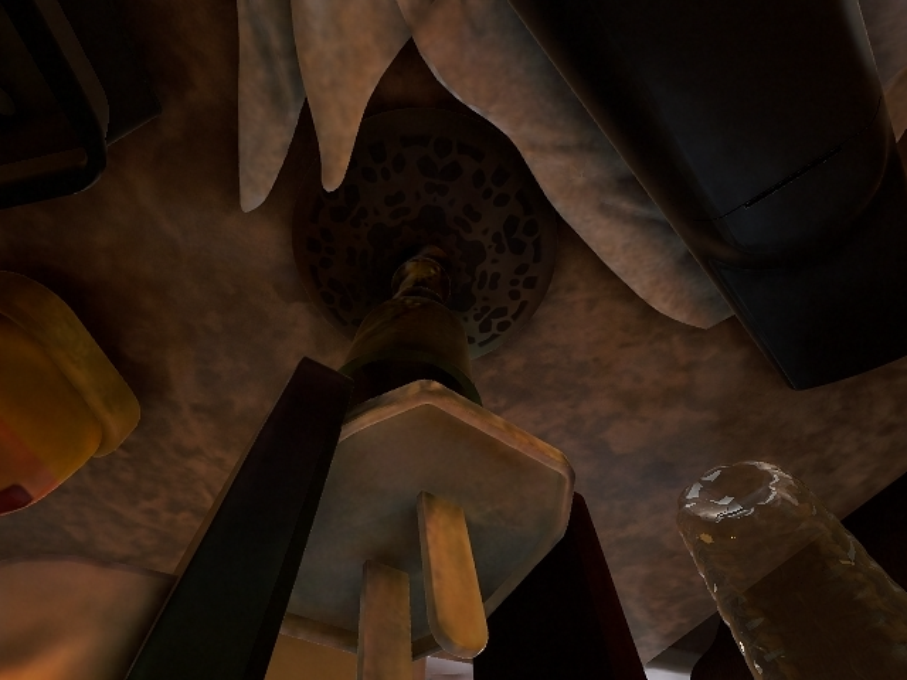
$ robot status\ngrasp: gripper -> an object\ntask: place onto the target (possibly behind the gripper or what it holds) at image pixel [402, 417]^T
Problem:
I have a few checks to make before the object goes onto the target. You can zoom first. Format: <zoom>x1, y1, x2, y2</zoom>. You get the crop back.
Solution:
<zoom>200, 190, 690, 680</zoom>
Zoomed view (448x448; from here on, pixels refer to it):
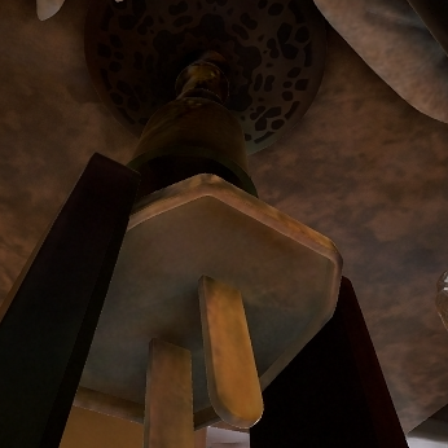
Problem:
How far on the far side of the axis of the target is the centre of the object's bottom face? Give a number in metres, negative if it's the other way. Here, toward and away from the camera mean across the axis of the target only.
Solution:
-0.002
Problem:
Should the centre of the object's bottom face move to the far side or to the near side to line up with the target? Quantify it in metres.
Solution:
far side, 0.002 m
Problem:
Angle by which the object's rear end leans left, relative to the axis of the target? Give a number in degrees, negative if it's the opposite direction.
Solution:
-6
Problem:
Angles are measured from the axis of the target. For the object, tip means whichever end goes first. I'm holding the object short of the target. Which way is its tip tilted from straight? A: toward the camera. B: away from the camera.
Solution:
B
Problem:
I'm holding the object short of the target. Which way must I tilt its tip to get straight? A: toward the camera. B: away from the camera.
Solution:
A
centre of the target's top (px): (185,207)
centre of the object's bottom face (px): (193,309)
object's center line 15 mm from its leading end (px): (200,419)
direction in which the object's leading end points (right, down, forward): [-0.14, -0.37, 0.92]
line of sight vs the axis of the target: 42 deg
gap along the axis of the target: 0.024 m
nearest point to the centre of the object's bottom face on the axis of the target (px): (169,316)
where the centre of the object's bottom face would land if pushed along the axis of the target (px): (202,201)
